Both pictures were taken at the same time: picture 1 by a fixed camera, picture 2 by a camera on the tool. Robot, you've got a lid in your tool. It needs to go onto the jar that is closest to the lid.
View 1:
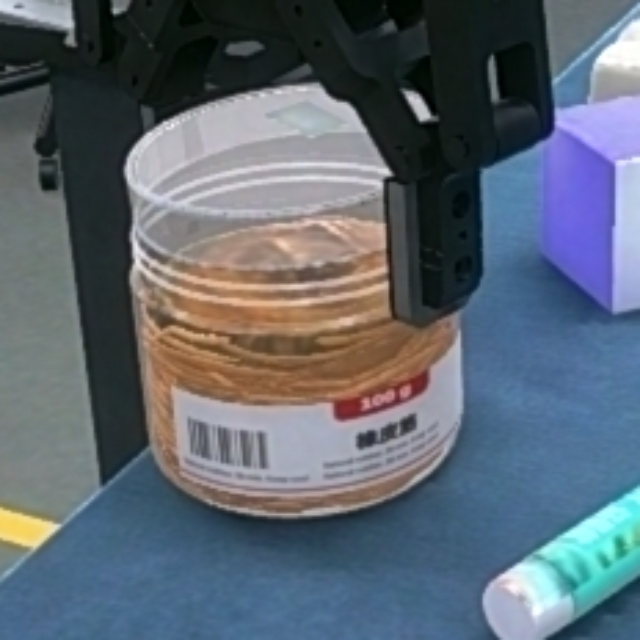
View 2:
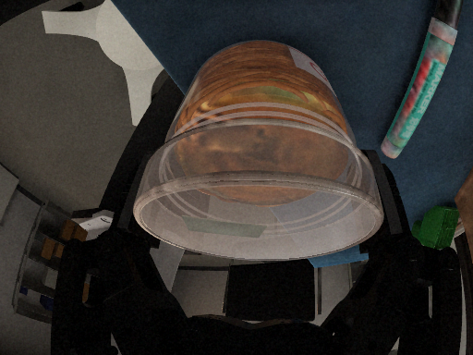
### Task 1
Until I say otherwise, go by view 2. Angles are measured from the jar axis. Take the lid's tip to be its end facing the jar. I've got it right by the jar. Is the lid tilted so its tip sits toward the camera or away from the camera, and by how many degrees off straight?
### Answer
Tip toward the camera, 4°
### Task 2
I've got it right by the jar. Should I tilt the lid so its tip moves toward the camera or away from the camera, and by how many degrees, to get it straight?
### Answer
Tip away from the camera, 4°
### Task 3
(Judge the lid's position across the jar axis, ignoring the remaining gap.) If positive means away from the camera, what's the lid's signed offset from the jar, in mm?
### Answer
-3.3 mm
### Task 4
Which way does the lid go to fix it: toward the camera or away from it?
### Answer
Away from the camera, 3.3 mm.
